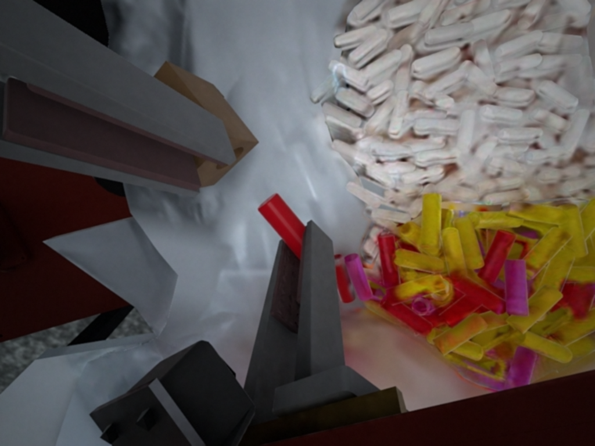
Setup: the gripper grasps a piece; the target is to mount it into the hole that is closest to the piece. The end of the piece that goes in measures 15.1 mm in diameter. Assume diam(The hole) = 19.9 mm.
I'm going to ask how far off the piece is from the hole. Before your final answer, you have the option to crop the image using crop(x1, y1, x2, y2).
crop(170, 70, 350, 250)
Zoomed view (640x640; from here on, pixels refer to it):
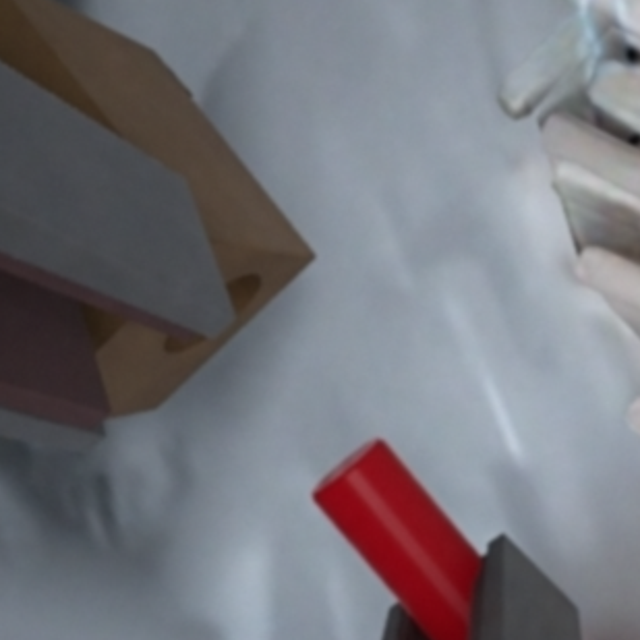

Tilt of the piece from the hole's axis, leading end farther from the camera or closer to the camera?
closer

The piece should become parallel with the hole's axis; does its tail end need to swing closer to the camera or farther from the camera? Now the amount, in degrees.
closer, 11 degrees

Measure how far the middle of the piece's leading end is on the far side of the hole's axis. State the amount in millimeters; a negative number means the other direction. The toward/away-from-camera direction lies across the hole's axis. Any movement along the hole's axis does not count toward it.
-7.3
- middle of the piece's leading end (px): [344, 465]
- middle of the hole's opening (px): [213, 314]
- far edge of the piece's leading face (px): [341, 461]
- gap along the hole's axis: 33.2 mm
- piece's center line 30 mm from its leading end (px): [461, 603]
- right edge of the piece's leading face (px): [380, 434]
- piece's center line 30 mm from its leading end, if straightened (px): [462, 612]
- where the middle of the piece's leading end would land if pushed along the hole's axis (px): [211, 298]
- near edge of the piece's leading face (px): [348, 468]
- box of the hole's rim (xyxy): [163, 273, 261, 353]
